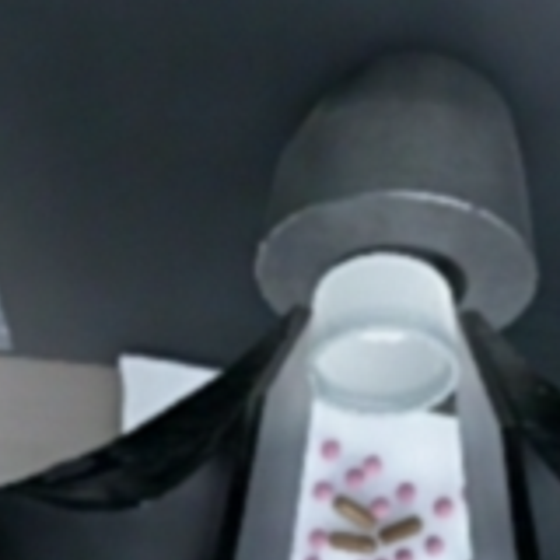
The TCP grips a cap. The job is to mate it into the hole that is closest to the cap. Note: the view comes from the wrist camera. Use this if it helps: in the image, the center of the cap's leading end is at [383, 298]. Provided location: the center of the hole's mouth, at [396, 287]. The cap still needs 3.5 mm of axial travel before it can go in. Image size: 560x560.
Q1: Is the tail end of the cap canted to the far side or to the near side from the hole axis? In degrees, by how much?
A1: Near side, 8 deg
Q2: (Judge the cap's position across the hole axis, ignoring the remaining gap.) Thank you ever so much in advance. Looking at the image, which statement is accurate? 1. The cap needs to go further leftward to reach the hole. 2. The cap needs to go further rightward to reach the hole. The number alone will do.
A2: 2
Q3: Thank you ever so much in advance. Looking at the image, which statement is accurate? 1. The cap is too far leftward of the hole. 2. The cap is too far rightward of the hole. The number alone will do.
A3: 1
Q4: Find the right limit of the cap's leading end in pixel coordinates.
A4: [451, 300]
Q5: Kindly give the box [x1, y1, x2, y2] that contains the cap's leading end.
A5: [314, 250, 451, 341]
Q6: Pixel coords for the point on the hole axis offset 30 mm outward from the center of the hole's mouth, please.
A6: [391, 410]
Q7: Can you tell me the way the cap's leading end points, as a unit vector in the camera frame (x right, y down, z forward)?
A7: [-0.02, -0.65, 0.76]
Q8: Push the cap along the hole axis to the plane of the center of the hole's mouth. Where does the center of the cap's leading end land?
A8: [383, 286]
